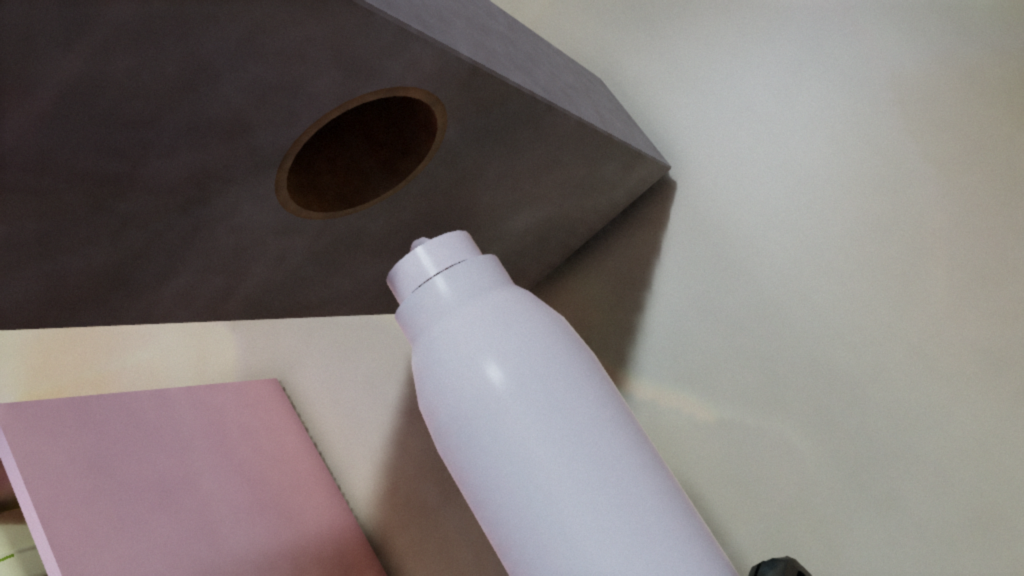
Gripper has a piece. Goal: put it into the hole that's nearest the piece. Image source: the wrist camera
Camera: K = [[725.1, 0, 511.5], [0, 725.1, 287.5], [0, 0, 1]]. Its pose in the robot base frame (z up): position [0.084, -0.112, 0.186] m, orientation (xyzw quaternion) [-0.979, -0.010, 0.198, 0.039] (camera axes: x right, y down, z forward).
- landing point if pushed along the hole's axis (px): (364, 157)
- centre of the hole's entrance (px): (365, 158)
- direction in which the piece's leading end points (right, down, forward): [-0.53, -0.82, 0.23]
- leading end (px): (416, 239)
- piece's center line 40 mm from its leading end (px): (580, 505)

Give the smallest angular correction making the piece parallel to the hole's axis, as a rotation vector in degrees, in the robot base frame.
[-3, -2, 2]
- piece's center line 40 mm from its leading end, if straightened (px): (585, 503)
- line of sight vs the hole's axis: 58 degrees

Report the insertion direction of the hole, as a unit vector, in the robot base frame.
[-0.61, 0.79, 0.00]

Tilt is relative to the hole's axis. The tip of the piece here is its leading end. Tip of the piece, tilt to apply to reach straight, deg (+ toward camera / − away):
-4°

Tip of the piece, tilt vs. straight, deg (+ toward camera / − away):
4°

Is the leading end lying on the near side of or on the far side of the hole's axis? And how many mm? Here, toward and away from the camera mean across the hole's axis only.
near side, 0.2 mm
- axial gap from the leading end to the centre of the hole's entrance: 14.8 mm
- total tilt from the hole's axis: 4 degrees
